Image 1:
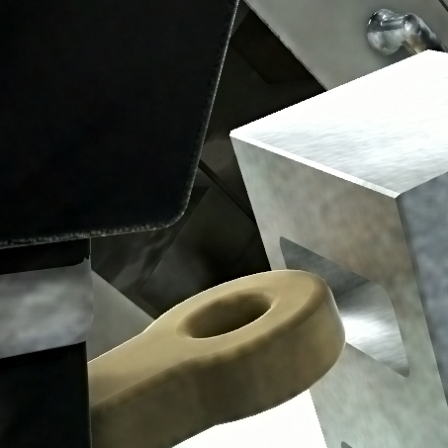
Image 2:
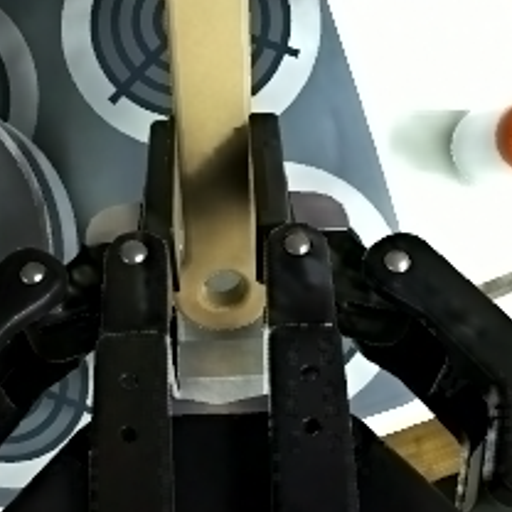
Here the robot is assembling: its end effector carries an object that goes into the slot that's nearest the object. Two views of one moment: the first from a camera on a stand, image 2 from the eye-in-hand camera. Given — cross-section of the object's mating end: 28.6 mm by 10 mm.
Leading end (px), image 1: (326, 298)
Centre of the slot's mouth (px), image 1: (340, 303)
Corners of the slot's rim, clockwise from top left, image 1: (276, 233), (388, 290), (413, 382), (300, 314)
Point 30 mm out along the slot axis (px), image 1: (156, 395)
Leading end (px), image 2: (224, 322)
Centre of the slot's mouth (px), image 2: (231, 323)
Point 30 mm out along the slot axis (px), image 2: (226, 237)
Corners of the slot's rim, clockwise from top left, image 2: (175, 310), (285, 305), (290, 336), (172, 341)
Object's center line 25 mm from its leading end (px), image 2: (220, 248)
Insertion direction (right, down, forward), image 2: [0.03, 0.92, 0.40]
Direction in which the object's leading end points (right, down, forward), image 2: [0.04, 0.92, 0.38]
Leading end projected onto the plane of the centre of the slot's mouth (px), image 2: (225, 329)
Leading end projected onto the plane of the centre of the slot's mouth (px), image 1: (341, 290)
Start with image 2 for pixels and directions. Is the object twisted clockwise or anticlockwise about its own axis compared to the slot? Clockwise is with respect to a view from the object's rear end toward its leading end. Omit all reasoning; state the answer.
Anticlockwise
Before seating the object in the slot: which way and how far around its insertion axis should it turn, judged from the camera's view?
clockwise 5.2°
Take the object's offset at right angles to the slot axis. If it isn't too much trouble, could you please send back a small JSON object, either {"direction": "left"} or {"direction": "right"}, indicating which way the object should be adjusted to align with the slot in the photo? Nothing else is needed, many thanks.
{"direction": "right"}
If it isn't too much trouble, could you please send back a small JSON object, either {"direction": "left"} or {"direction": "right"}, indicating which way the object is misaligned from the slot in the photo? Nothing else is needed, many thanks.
{"direction": "left"}
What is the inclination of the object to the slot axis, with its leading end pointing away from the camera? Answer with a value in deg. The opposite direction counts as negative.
-1.1
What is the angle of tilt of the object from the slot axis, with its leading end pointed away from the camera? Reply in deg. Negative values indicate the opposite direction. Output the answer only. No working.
-1.1
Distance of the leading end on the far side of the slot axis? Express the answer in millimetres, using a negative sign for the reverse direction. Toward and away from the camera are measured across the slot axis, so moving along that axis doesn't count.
-2.6
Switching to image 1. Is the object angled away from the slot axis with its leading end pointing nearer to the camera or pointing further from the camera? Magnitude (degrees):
0.0°
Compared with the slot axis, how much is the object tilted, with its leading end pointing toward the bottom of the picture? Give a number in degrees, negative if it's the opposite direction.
-1.3
